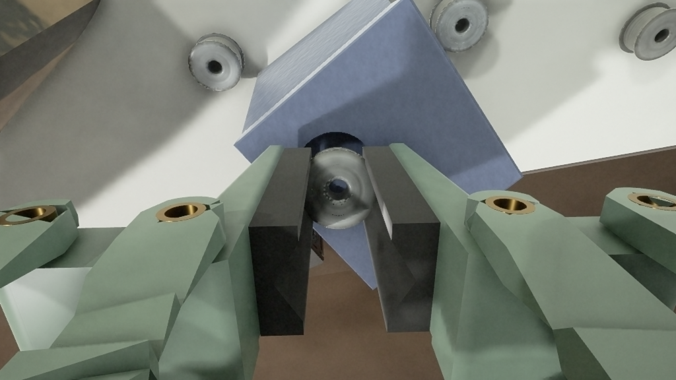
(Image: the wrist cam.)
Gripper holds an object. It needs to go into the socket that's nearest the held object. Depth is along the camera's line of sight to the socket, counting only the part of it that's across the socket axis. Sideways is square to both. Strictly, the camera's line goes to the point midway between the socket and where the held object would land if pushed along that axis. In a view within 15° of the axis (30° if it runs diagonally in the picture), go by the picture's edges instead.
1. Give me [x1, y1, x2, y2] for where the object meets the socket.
[230, 80, 400, 250]
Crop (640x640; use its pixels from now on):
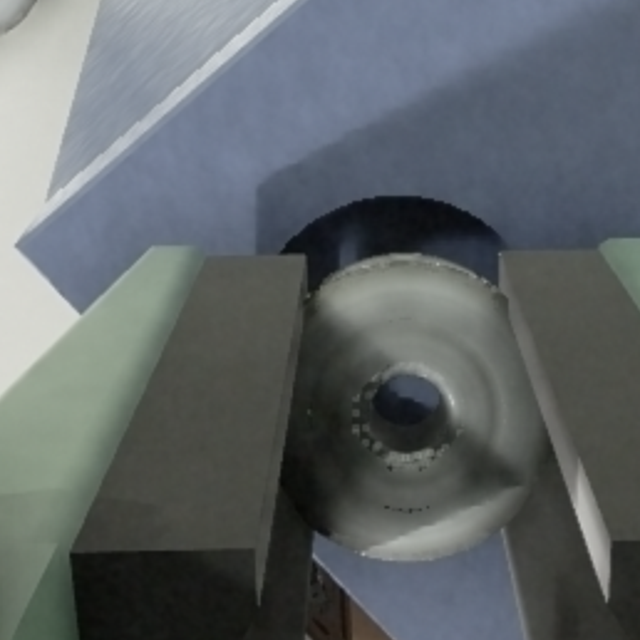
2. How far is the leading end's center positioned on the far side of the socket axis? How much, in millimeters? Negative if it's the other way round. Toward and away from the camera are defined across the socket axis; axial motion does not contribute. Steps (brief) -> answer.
Leading end at (405,390), socket at (395,342)
Gap along the axis ≈ 7.1 mm
Pushed straight in, it lands at (395,364)
Its miss has a component of 19.7 px to the far side
Scale that way ≈ 11.17 px/mm
Offset = 19.7 / 11.17 = 1.8 mm
Answer: 1.8
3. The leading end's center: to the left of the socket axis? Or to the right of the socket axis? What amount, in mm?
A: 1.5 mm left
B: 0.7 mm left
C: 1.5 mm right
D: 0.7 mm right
B
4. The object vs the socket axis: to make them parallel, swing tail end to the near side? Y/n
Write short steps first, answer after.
If it were straight, the object would be seen about 20° from end-on
It's seen about 9° from end-on
Its tail end leans 20 - 9 = 11° to the near side, so its leading end points to the far side
Answer: no
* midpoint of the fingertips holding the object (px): (406,394)
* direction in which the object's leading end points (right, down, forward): [-0.02, -0.17, 0.98]
